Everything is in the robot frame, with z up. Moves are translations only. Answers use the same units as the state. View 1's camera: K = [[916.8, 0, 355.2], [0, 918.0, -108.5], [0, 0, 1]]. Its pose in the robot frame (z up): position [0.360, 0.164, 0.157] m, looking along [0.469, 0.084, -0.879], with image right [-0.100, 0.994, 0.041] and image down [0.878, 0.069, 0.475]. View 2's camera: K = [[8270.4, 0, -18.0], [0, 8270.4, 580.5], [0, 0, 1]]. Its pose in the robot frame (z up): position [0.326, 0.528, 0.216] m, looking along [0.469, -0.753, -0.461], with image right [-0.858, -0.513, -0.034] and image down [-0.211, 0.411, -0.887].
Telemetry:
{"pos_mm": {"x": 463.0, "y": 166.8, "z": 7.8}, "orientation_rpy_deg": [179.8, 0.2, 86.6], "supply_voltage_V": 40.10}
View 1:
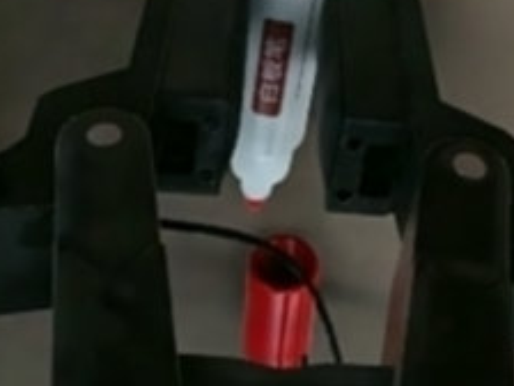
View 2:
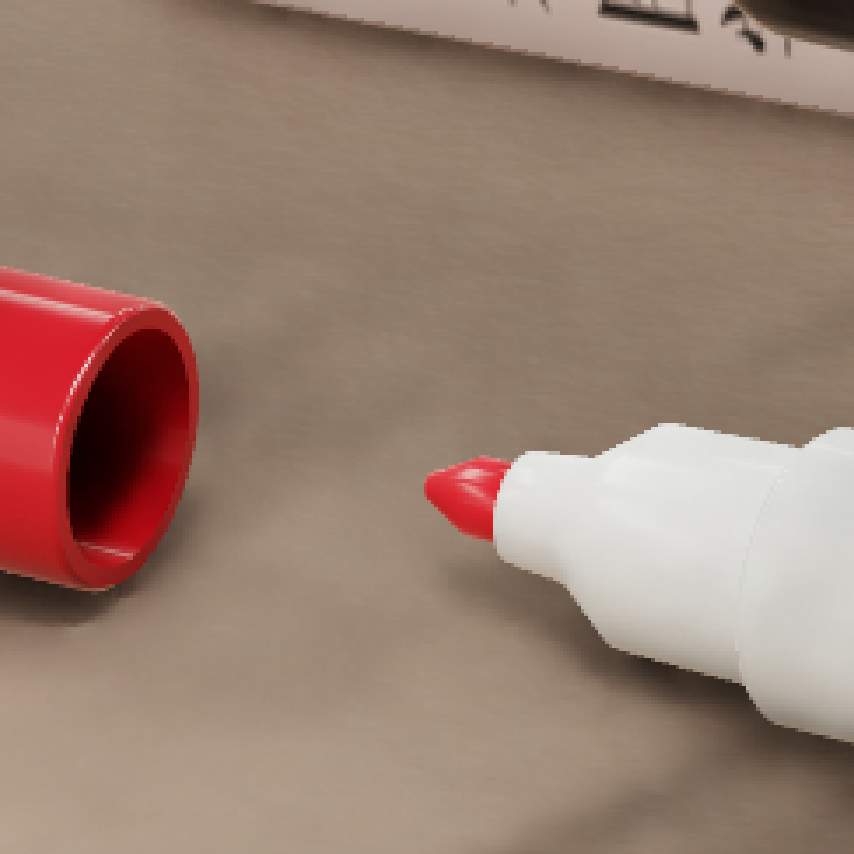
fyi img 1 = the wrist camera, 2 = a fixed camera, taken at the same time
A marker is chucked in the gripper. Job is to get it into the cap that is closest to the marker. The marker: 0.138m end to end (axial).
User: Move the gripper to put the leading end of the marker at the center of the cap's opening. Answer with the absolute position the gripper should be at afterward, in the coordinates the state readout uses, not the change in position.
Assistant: {"x": 477.9, "y": 174.7, "z": 10.3}
